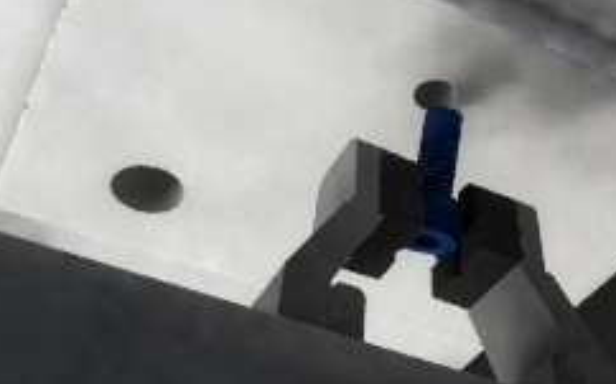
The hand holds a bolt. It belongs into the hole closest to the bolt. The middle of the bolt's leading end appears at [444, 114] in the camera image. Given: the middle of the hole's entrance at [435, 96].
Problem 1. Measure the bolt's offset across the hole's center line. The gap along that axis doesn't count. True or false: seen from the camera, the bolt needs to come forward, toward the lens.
True
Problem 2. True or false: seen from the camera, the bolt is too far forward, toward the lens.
False
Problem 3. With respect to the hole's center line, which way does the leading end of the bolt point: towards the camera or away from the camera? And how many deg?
Towards, 14°
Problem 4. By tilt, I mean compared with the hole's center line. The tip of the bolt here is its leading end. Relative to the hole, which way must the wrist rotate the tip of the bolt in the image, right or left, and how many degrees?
Left, 10 degrees
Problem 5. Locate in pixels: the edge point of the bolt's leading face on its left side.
[425, 112]
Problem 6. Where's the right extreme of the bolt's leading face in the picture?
[463, 116]
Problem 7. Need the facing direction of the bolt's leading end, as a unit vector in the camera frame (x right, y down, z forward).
[0.14, -0.80, 0.59]
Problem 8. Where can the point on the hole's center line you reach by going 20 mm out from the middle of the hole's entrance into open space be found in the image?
[438, 166]
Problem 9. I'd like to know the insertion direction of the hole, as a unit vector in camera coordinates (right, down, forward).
[-0.02, -0.63, 0.78]
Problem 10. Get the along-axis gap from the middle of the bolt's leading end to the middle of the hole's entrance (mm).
4.6 mm
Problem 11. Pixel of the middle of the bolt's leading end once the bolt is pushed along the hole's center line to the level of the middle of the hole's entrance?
[443, 99]
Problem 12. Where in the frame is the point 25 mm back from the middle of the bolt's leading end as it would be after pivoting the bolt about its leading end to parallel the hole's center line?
[449, 209]
